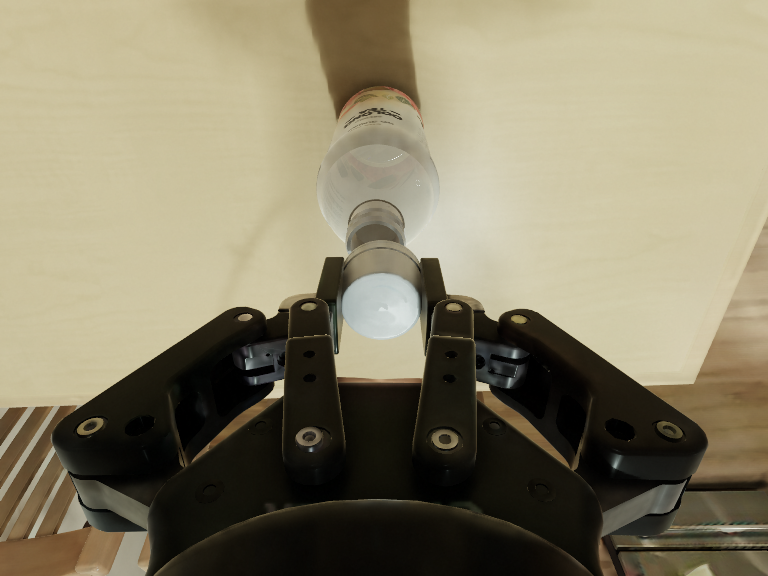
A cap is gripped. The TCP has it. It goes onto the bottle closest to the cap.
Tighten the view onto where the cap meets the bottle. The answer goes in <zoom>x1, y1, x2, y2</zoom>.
<zoom>290, 230, 430, 370</zoom>
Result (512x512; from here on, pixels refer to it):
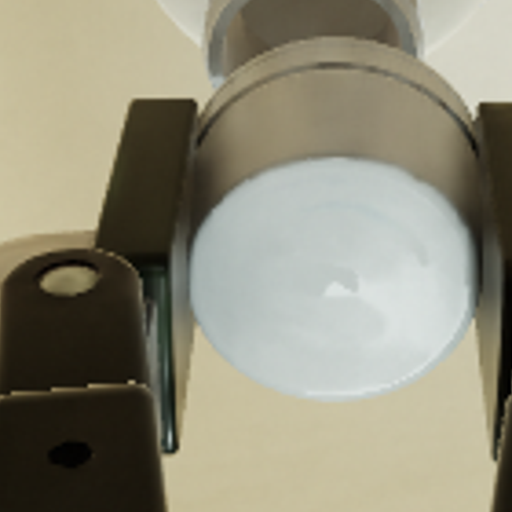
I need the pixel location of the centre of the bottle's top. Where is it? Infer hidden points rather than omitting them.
(312, 61)
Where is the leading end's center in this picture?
(336, 171)
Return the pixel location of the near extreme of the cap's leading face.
(341, 35)
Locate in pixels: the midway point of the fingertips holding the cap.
(335, 181)
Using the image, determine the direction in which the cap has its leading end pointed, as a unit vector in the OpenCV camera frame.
[0.01, -0.51, 0.86]
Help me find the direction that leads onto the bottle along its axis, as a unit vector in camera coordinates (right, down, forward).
[0.01, -0.55, 0.84]
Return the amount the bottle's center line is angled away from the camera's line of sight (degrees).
28 degrees
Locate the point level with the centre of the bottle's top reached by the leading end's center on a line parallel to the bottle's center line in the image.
(338, 85)
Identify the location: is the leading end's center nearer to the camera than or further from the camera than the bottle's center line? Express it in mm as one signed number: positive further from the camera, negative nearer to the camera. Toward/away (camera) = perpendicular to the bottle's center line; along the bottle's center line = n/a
3
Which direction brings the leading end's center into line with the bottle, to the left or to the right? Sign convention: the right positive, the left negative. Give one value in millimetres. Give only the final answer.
-3
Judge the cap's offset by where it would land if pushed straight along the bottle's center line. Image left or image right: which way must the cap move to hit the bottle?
Image left
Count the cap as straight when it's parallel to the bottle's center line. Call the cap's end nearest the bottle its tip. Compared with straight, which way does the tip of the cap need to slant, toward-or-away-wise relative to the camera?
Toward the camera
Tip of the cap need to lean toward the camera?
Yes
